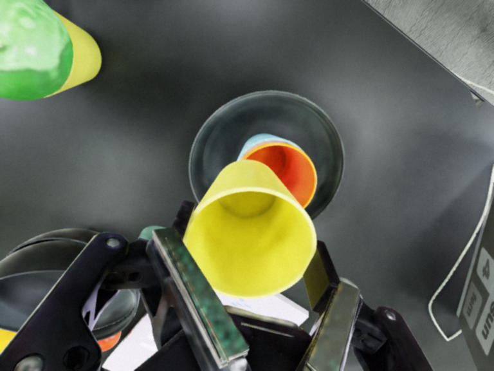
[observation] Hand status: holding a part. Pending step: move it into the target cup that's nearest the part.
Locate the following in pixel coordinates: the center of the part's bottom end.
(246, 189)

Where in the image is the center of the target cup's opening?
(275, 184)

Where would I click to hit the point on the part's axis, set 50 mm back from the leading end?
(248, 219)

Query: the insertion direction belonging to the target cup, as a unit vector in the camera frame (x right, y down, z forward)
[-0.05, -0.37, 0.93]

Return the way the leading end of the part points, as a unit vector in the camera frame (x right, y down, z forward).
[-0.02, -0.40, 0.92]

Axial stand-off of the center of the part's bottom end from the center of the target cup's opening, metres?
0.0179 m

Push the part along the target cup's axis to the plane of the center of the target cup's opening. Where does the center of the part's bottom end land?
(245, 182)

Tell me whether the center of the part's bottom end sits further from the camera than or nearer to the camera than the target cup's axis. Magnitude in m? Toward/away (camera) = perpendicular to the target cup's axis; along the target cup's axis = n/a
Nearer, 0.0100 m

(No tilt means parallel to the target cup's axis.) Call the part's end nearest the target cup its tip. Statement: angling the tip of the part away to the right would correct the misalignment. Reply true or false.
false

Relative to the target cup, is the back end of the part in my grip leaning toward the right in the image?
No

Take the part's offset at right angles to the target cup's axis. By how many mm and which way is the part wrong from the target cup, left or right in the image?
25.4 mm left
